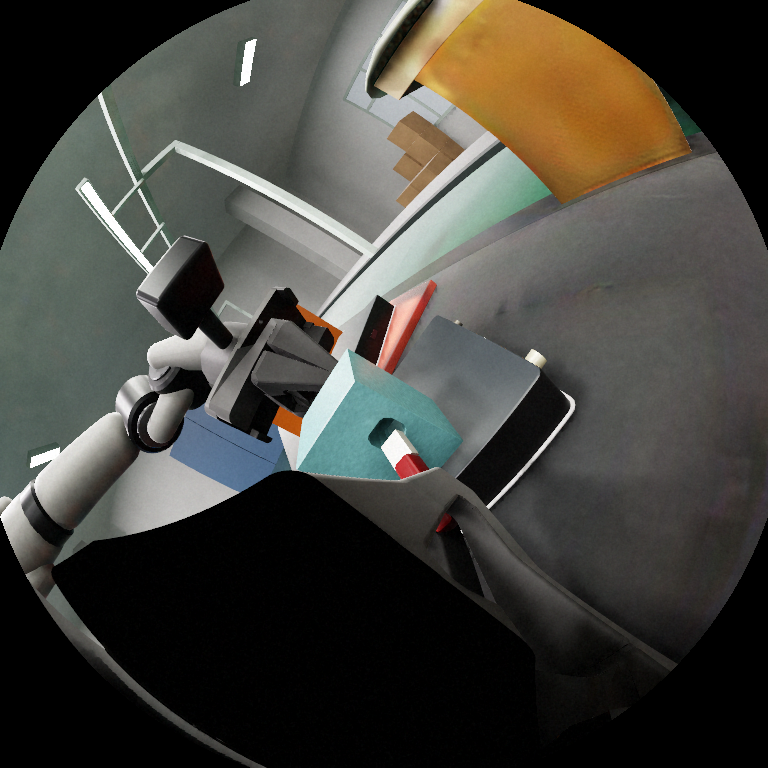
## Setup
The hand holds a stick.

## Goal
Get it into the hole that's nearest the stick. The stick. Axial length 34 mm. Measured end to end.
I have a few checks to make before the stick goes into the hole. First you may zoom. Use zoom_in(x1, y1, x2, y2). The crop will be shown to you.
zoom_in(340, 410, 440, 510)
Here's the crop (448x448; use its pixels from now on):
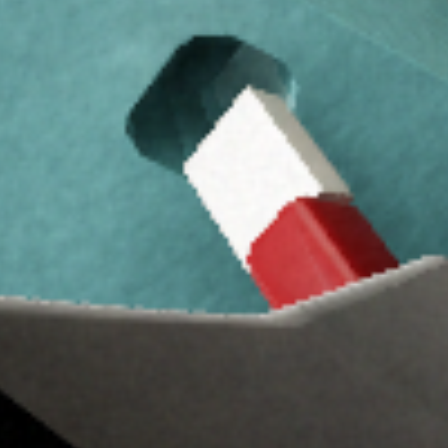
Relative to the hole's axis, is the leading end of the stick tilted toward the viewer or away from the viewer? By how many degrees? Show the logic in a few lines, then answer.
If it were straight, the stick would be seen about 36° from end-on
It's seen about 53° from end-on
Its rear end leans 53 - 36 = 17° away from the viewer, so its leading end points toward the viewer
Answer: toward, 17 degrees
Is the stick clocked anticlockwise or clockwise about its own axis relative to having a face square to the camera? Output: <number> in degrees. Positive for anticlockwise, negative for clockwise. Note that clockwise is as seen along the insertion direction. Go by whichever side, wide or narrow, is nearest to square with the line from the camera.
28
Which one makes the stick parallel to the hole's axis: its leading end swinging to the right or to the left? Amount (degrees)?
right, 11 degrees
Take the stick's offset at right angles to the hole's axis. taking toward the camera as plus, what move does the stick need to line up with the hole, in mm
-0.6 mm
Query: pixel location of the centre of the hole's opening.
[212, 110]
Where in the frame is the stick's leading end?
[230, 131]
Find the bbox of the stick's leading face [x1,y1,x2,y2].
[180, 84, 281, 175]
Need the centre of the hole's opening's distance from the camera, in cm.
9.3 cm
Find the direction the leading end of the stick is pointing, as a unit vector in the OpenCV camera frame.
[-0.43, -0.53, 0.73]
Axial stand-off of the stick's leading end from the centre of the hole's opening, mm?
4.2 mm
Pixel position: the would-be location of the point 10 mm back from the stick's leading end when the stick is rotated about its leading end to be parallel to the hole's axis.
[262, 217]
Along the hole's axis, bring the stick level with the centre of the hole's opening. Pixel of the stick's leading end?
[219, 100]
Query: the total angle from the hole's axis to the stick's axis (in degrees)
20 degrees
